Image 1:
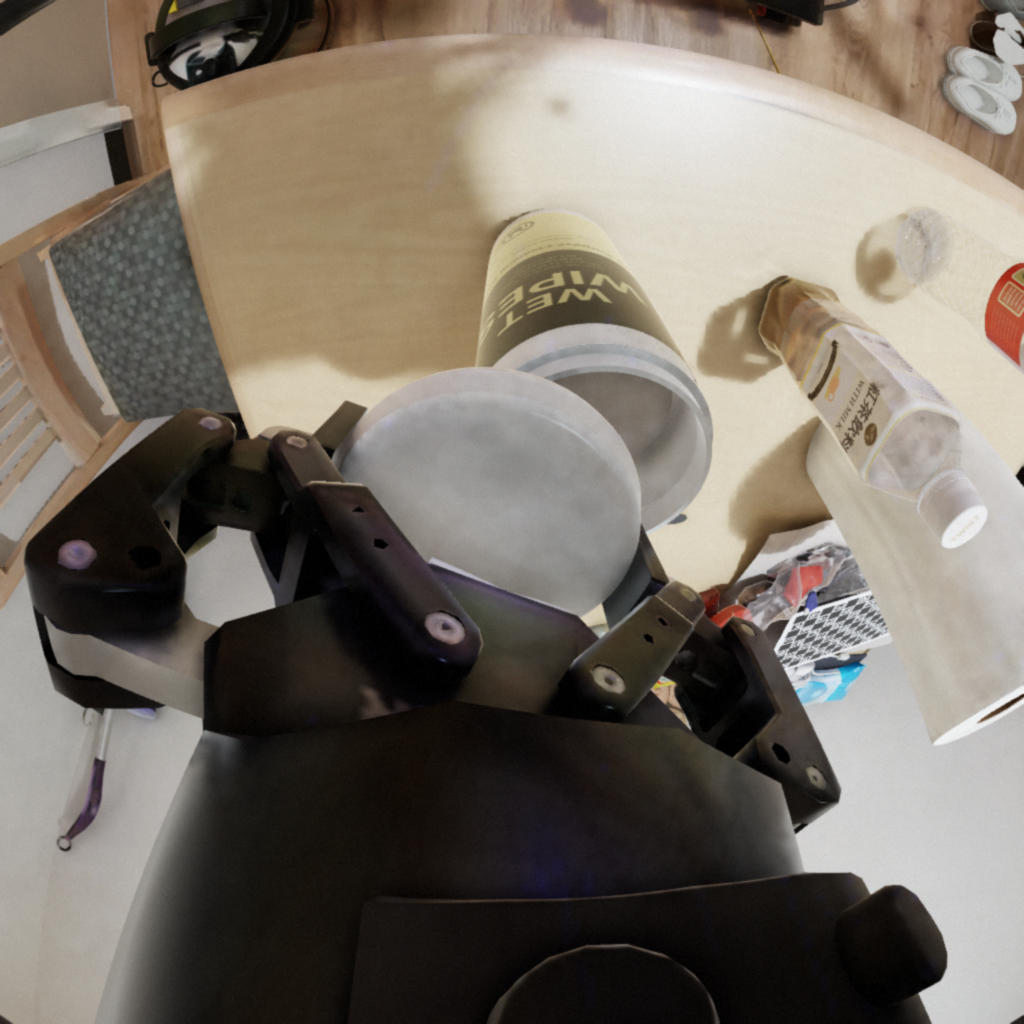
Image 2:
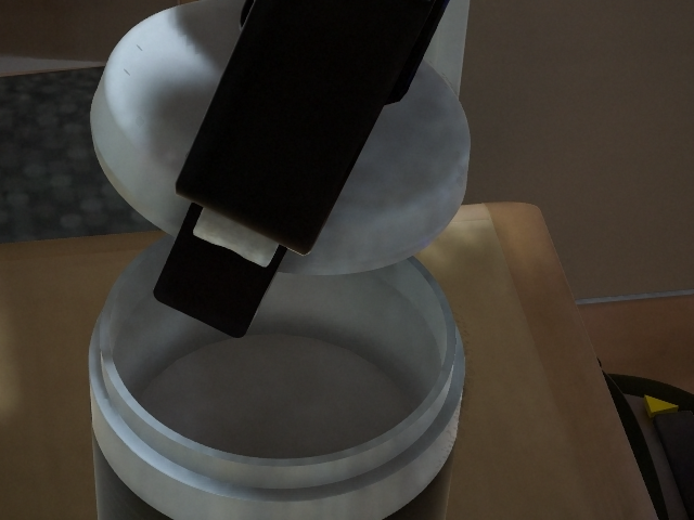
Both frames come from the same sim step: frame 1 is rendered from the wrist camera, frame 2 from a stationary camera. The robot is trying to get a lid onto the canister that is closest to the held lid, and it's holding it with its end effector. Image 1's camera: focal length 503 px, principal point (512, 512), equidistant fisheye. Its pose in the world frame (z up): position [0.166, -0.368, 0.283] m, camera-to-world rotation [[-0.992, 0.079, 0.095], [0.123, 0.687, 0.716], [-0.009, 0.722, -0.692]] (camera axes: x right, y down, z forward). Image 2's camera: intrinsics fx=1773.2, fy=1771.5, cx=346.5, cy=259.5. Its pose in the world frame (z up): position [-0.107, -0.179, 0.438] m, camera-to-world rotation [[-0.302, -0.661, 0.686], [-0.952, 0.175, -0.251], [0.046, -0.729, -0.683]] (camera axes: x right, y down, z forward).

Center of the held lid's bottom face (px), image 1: (487, 507)
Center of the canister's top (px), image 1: (596, 472)
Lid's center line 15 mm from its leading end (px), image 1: (482, 541)
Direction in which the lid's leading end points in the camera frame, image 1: [0.04, -0.59, 0.81]
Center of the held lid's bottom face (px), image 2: (278, 151)
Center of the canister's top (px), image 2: (278, 326)
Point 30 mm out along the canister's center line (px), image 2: (281, 224)
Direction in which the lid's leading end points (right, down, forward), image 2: [-0.21, 0.76, 0.62]
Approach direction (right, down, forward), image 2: [-0.05, 0.73, 0.68]
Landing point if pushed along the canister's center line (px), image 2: (277, 221)
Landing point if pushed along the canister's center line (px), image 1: (490, 459)
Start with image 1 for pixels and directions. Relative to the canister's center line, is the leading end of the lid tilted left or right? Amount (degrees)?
Right, 1 deg
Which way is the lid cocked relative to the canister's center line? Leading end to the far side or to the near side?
Far side
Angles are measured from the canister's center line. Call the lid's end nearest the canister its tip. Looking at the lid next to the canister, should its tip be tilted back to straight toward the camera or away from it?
Its tip should be tilted back toward the camera.
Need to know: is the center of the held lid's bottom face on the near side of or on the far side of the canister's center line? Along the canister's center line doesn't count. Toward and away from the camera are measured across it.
Near side
